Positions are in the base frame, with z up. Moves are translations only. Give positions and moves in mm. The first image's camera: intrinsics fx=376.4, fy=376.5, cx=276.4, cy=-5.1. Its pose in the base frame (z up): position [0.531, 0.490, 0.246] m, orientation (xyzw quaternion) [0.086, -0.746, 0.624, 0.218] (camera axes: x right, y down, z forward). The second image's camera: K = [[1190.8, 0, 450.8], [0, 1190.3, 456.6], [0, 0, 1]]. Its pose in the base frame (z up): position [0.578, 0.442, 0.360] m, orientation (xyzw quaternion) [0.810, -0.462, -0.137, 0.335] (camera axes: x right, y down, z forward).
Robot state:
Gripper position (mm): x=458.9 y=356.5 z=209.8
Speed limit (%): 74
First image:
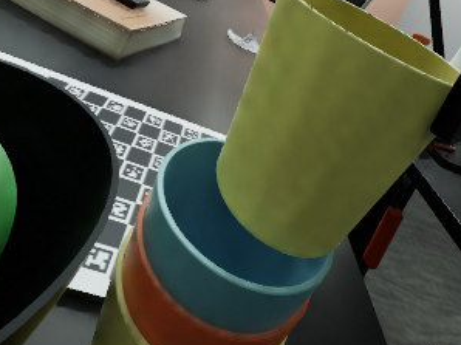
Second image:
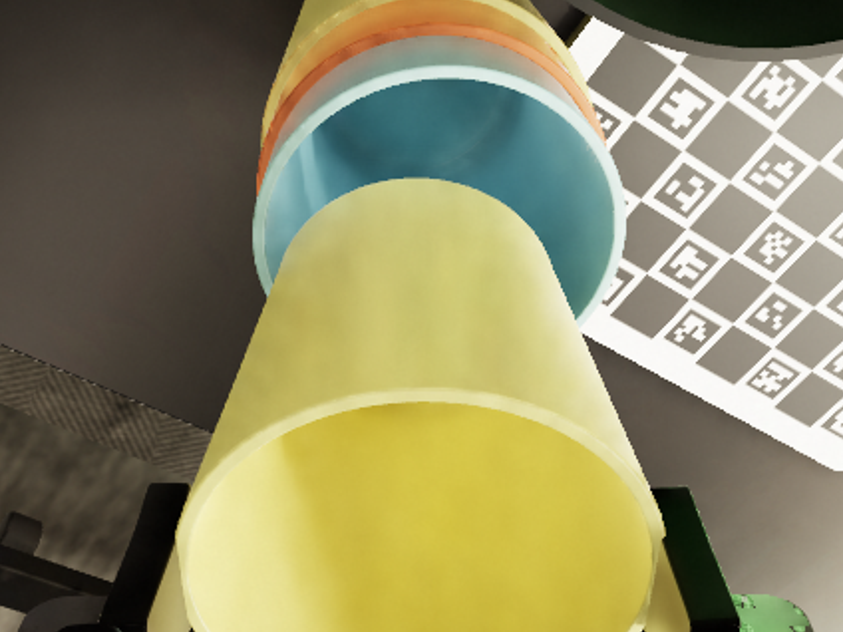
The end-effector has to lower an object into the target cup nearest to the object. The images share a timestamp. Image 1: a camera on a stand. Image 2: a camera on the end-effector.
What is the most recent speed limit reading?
74%
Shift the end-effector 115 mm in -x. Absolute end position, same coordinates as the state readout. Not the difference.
x=343.9 y=356.5 z=209.8
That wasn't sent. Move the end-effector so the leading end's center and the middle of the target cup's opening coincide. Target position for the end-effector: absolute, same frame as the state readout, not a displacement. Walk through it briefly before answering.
Now at x=458.9 y=356.5 z=209.8
Move by x=10.4 y=-0.4 z=-6.6
x: 458.9 + 10.4 = 469.3
y: 356.5 - 0.4 = 356.1
z: 209.8 - 6.6 = 203.2
Final answer: x=469.3 y=356.1 z=203.2
